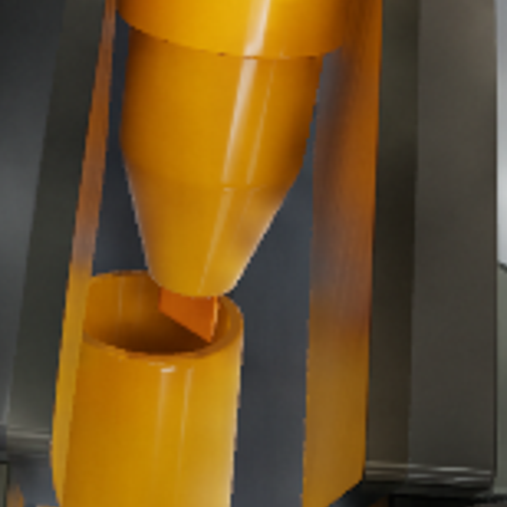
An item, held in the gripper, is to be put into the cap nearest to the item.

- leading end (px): (191, 332)
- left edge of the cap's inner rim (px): (71, 304)
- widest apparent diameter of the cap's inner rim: 159 px
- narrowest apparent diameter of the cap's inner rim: 78 px
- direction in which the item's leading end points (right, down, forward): [-0.16, 0.90, 0.40]
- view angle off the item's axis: 60°
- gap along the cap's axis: 2.2 mm
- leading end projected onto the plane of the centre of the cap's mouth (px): (188, 356)
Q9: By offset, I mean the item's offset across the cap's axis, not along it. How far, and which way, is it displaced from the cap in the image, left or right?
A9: 3.5 mm right
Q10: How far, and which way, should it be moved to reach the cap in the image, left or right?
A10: 3.5 mm left
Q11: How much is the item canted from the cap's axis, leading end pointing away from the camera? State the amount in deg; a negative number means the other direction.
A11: 0
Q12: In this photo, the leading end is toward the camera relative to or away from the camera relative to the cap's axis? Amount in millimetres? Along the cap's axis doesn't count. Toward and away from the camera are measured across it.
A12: 6.5 mm toward
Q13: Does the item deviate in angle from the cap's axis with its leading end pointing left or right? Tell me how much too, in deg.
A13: 2° left
